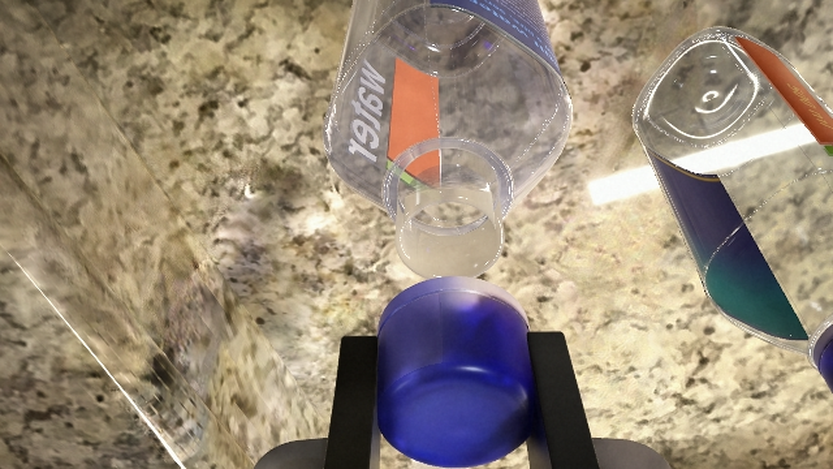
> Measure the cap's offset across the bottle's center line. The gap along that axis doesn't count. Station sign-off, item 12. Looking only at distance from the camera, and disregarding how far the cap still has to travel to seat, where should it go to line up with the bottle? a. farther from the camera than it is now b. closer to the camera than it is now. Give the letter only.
b
